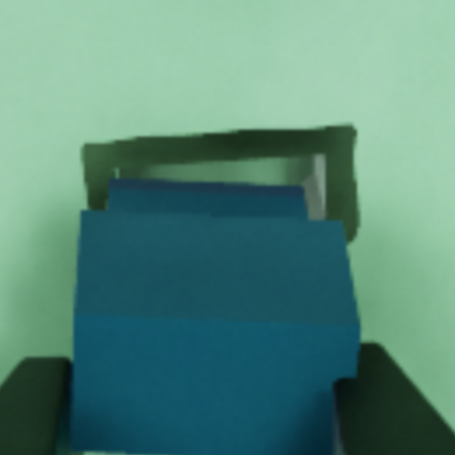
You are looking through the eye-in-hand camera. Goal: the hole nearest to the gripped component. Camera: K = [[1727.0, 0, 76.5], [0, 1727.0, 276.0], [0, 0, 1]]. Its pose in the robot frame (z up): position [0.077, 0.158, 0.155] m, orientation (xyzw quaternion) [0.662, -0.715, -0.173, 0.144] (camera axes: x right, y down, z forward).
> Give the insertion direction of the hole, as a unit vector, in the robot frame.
[0.00, 0.00, -1.00]

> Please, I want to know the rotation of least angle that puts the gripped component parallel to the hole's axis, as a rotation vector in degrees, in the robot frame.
[1, 4, 0]

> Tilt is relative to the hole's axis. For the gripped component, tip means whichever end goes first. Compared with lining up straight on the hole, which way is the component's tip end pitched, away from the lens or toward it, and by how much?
Toward the lens, 4°

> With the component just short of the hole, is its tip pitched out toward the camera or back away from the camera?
Out toward the camera
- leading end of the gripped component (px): [203, 222]
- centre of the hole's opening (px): [222, 213]
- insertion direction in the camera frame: [0.02, -0.44, 0.90]
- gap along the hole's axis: 2 mm
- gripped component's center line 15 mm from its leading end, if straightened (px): [211, 299]
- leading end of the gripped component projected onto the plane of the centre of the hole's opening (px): [202, 211]
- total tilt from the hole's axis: 4°
